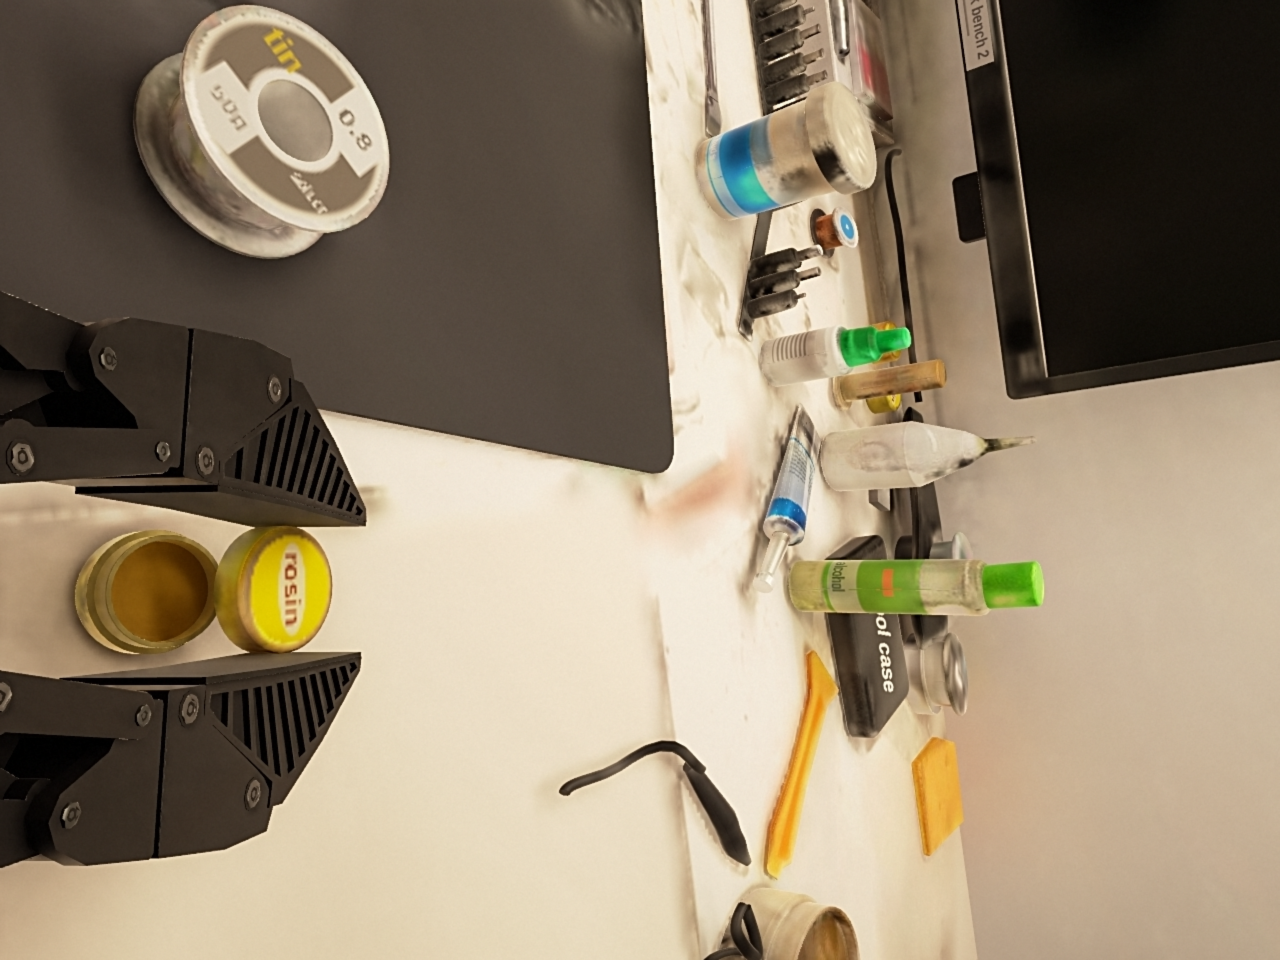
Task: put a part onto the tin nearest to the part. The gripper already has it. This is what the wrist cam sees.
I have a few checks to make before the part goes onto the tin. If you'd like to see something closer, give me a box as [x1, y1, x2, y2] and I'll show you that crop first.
[40, 430, 390, 780]
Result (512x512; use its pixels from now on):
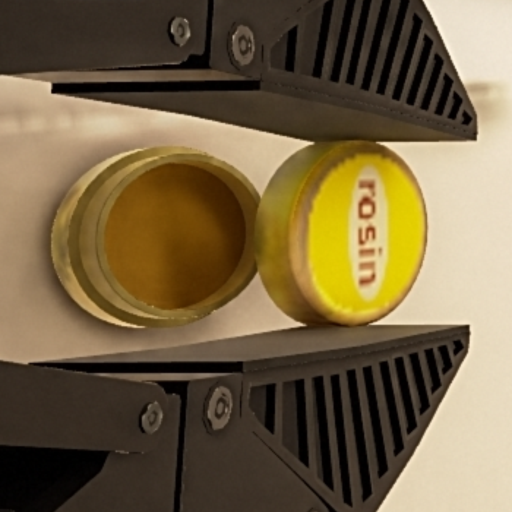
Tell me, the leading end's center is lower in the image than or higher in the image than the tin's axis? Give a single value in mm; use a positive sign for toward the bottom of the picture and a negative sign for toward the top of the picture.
1.0
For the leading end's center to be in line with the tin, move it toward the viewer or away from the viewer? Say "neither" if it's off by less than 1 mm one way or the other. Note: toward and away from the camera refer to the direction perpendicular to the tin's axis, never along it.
toward
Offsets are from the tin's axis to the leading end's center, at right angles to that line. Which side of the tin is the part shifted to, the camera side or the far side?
The far side, 14.4 mm.
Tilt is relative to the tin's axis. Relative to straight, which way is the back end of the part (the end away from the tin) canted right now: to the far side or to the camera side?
Far side
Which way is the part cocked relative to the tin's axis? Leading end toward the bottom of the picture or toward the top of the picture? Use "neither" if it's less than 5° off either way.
neither
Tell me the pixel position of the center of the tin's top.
(187, 235)
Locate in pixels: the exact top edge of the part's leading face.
(330, 141)
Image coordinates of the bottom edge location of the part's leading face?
(327, 326)
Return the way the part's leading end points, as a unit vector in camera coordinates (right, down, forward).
[-0.94, 0.06, 0.35]
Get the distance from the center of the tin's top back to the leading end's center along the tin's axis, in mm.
17.8 mm
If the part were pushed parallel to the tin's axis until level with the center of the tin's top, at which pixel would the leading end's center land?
(275, 236)
